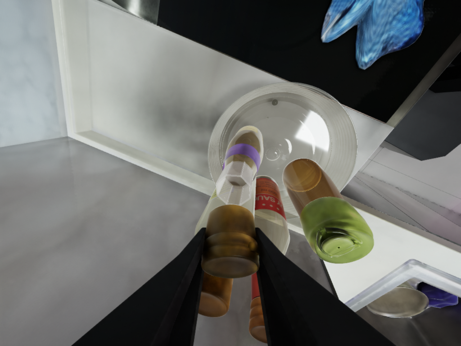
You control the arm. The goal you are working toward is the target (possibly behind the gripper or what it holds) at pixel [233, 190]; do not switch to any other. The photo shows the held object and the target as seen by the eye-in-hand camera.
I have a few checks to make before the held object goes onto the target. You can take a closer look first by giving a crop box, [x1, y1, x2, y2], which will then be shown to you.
[140, 110, 310, 280]
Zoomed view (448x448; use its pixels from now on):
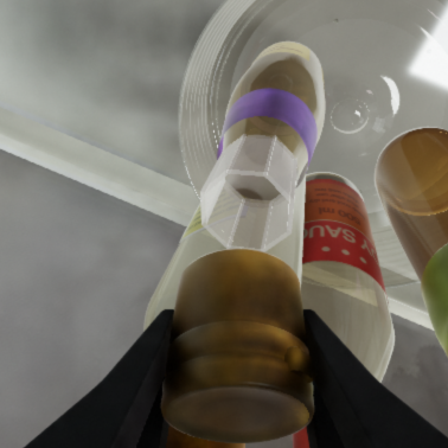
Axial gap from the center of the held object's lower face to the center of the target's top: 10.2 mm

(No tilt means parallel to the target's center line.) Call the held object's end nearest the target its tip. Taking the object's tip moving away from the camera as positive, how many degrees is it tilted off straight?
-12°
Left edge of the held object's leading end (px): (178, 280)
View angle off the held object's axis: 55 deg
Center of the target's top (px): (245, 212)
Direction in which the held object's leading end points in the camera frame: [0.01, -0.61, 0.79]

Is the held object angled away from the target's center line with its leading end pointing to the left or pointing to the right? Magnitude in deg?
11 deg left
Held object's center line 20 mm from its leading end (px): (238, 357)

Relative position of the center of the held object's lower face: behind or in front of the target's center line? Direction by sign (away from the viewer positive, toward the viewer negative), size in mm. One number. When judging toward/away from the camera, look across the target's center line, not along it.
+17.7
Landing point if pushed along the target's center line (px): (244, 264)
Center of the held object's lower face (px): (239, 287)
